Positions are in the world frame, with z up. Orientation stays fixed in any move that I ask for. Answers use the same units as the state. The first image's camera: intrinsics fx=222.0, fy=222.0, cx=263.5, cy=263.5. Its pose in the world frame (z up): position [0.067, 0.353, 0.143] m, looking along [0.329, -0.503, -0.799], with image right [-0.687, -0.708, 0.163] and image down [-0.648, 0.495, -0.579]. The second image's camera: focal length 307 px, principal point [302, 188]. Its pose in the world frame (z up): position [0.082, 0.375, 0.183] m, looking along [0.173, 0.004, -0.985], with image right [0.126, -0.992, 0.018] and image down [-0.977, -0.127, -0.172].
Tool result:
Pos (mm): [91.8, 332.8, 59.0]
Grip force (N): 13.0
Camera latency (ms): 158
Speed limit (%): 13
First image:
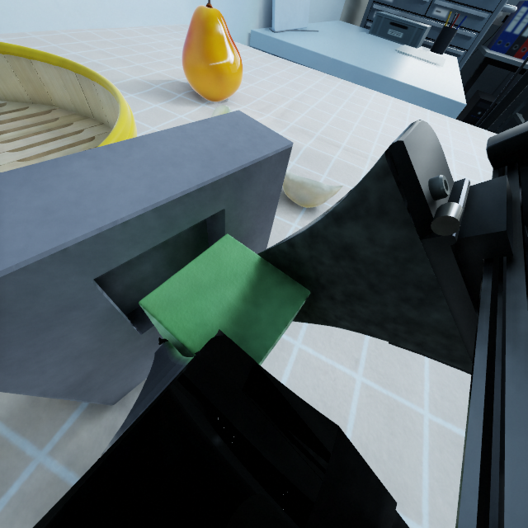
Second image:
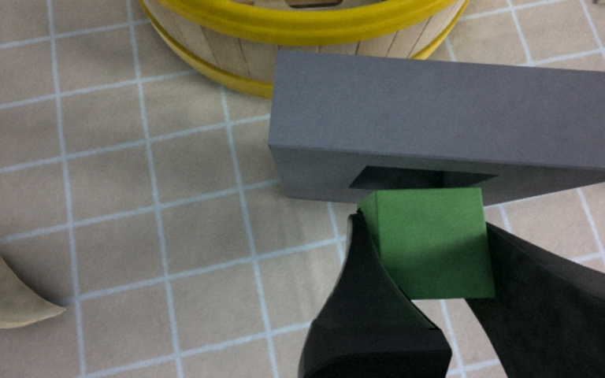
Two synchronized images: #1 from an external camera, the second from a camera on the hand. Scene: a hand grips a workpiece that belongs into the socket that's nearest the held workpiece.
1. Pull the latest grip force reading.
13.0 N
